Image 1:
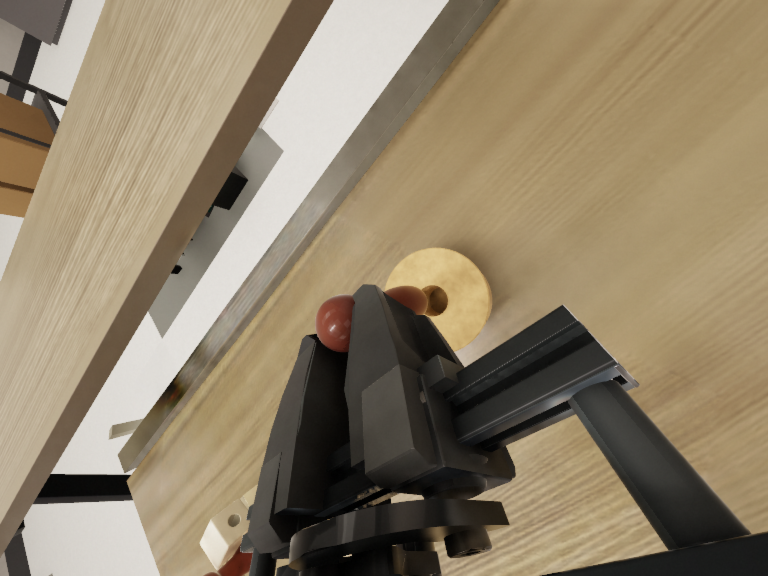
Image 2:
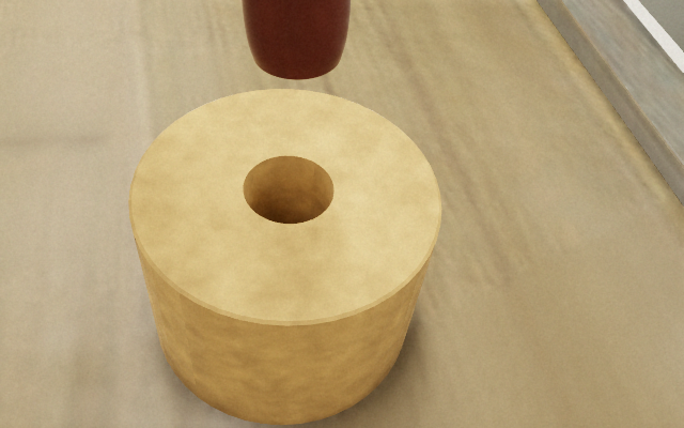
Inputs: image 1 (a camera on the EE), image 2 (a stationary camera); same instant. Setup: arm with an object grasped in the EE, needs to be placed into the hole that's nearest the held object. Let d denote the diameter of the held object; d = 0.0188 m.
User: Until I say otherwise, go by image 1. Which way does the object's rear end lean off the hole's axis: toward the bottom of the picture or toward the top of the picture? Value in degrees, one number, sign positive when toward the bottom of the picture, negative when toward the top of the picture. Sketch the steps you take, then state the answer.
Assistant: Leading end at (413, 302)
50 mm back along its center line: (365, 316)
If it were straight, that would be at (370, 304)
The difference has a component of 11.8 px toward the bottom of the picture
At about 2.79 px/mm, that's 11.8 / 2.79 = 4.2 mm
Its rear end leans asin(4.2 / 50) = 5° that way, so its leading end points toward the top of the picture
Answer: 5
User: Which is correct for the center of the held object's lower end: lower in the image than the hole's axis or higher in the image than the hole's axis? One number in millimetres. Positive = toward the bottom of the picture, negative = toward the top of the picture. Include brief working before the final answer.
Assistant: Leading end at (413, 302), hole at (432, 300)
Gap along the axis ≈ 35.0 mm
Pushed straight in, it lands at (429, 301)
Its miss has a component of 0.6 px toward the bottom of the picture
Scale that way ≈ 1.54 px/mm
Offset = 0.6 / 1.54 = 0.4 mm
Answer: 0.4
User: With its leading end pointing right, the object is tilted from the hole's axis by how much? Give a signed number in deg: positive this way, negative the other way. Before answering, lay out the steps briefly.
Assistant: Leading end at (413, 302)
50 mm back along its center line: (365, 316)
If it were straight, that would be at (370, 304)
The difference has a component of 5.4 px left
At about 2.47 px/mm, that's 5.4 / 2.47 = 2.2 mm
Its rear end leans asin(2.2 / 50) = 3° that way, so its leading end points right
Answer: 3
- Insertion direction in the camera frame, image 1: [0.41, 0.03, 0.91]
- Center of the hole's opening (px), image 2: (288, 188)
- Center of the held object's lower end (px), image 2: (297, 56)
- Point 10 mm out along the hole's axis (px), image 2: (290, 157)
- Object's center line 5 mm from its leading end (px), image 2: (296, 32)
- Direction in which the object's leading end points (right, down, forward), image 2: [-0.04, 0.70, 0.72]
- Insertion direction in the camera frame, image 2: [-0.09, 0.64, 0.77]
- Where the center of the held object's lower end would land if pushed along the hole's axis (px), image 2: (291, 183)
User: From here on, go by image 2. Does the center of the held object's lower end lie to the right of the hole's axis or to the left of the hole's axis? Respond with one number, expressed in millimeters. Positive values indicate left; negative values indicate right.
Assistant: -0.5
